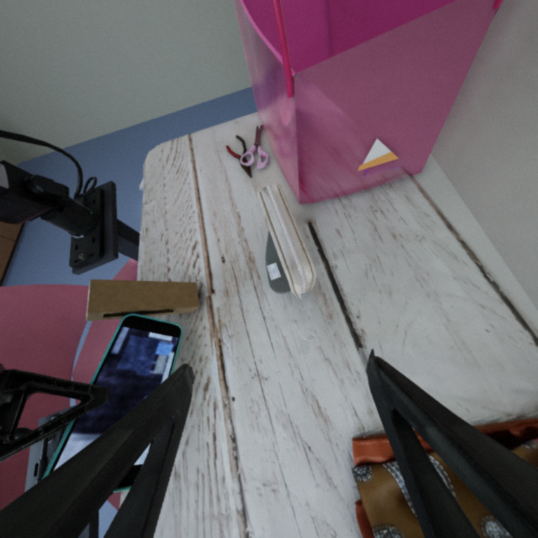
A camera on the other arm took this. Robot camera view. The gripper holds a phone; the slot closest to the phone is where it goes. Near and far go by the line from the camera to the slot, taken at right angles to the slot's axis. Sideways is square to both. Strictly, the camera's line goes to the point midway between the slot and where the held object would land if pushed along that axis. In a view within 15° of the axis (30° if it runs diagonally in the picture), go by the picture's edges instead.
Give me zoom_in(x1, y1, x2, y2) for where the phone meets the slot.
zoom_in(70, 270, 250, 450)
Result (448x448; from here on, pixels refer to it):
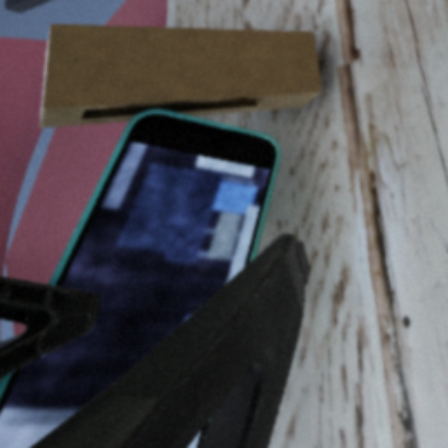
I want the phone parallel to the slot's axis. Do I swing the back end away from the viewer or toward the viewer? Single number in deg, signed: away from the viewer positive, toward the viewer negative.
+11
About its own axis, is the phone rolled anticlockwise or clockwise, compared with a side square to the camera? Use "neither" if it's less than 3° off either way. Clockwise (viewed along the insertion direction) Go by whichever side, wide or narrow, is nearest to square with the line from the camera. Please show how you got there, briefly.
Across its leading end, its midline runs from (150, 110) to (271, 138)
Square to the camera, that would run from (149, 113) to (273, 135)
So it's rolled about 7° clockwise
Answer: clockwise
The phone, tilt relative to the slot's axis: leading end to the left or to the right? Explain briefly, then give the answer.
Leading end at (214, 125)
50 mm back along its center line: (181, 217)
If it were straight, that would be at (219, 218)
The difference has a component of 38.8 px to the left
At about 2.34 px/mm, that's 38.8 / 2.34 = 16.6 mm
Its back end leans asin(16.6 / 50) = 19° that way, so its leading end points to the right
Answer: right
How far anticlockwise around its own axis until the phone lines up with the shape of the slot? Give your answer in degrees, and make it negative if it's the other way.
-1
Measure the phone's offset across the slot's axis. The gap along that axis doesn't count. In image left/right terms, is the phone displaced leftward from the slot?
No
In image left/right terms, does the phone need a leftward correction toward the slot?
Yes
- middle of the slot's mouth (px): (181, 107)
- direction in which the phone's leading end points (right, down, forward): [-0.05, -0.75, 0.66]
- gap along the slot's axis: 11.0 mm
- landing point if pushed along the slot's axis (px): (213, 106)
